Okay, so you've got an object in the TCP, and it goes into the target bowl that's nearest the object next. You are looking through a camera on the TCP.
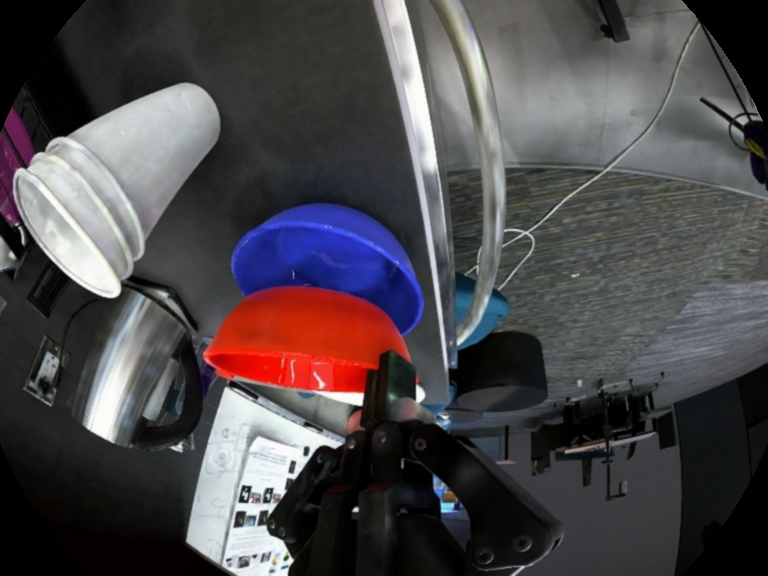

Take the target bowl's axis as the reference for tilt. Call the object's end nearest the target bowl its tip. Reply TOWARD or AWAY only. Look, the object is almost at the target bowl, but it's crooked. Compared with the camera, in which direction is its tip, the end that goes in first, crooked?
TOWARD
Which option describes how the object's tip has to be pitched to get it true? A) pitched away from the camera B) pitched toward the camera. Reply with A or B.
A
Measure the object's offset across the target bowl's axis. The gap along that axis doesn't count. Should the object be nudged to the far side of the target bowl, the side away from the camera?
No
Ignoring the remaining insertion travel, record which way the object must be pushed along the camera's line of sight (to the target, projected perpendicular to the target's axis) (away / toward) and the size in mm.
Toward, 6.4 mm
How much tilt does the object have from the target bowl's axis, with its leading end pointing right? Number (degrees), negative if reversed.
-10
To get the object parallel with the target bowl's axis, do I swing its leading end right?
Yes
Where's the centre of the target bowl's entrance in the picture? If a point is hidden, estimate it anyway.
(322, 300)
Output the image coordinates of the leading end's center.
(316, 317)
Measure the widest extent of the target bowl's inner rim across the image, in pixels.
190
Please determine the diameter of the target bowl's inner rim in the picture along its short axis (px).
105
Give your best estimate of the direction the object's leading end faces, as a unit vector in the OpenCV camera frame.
[0.02, -0.89, 0.45]
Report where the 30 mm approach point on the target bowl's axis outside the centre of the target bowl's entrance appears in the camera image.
(310, 338)
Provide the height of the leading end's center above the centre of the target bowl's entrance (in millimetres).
10.9
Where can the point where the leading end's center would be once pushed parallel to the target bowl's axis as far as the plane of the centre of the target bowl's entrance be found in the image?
(320, 304)
